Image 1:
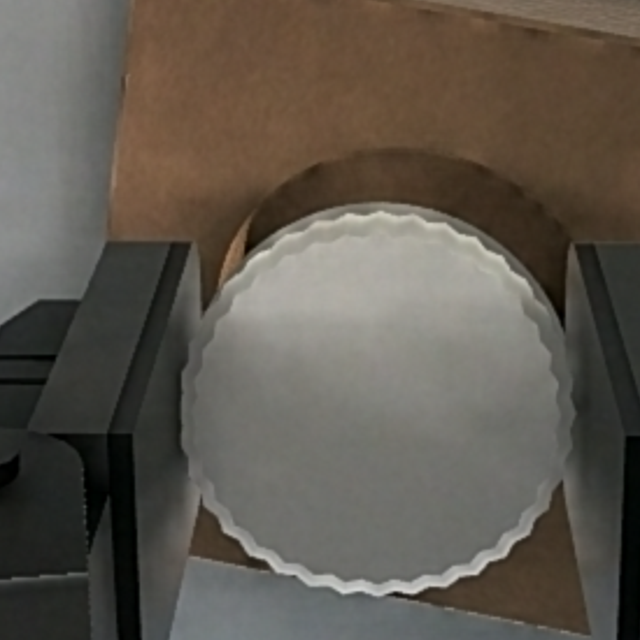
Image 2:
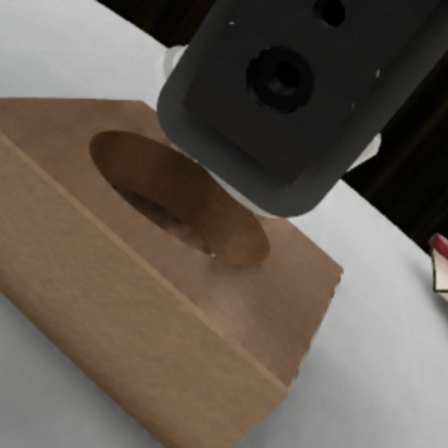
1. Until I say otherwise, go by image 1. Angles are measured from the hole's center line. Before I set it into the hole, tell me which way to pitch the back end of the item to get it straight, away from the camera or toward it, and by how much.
Away from the camera by 20.2°

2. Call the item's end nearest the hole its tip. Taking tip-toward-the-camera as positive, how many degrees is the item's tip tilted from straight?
-20.2 degrees
